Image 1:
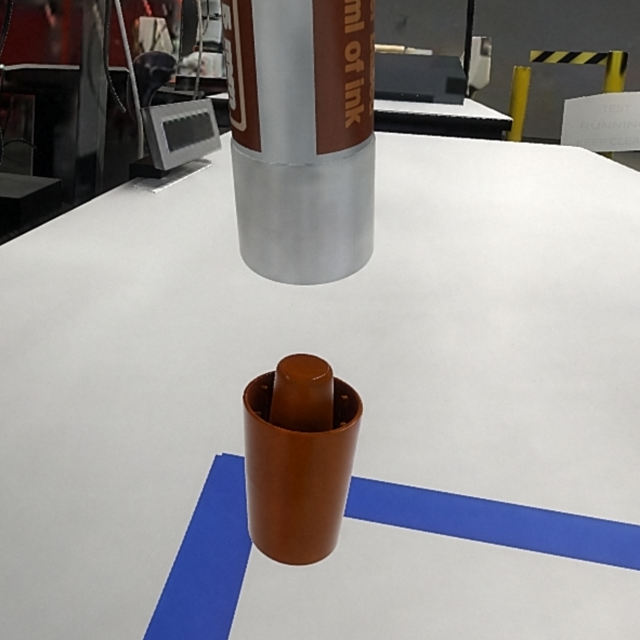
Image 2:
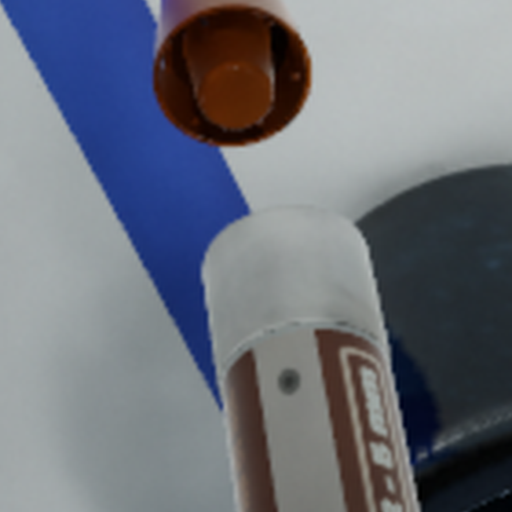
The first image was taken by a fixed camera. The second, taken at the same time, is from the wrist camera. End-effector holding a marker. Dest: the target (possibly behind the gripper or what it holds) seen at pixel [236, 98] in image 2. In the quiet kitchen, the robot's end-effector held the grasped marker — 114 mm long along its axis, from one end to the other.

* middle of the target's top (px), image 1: [304, 365]
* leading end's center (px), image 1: [306, 246]
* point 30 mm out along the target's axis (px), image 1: [318, 174]
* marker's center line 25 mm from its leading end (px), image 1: [299, 65]
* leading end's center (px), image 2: [285, 262]
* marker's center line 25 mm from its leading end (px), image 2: [317, 446]
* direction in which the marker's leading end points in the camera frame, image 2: [-0.05, -0.85, 0.53]
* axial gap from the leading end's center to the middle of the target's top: 21.9 mm
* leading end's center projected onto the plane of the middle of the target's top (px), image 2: [267, 165]
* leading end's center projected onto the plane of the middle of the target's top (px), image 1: [296, 397]
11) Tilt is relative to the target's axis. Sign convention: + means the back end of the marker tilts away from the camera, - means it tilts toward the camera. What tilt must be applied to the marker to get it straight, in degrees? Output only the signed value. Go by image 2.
-16
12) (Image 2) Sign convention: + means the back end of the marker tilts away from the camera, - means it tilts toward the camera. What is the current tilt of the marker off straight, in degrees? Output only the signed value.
+16
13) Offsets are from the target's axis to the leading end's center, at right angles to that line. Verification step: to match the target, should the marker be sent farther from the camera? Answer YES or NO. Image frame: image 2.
NO
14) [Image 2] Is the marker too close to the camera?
No.
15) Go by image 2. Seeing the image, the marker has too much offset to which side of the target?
The right
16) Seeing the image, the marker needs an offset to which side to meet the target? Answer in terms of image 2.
The left
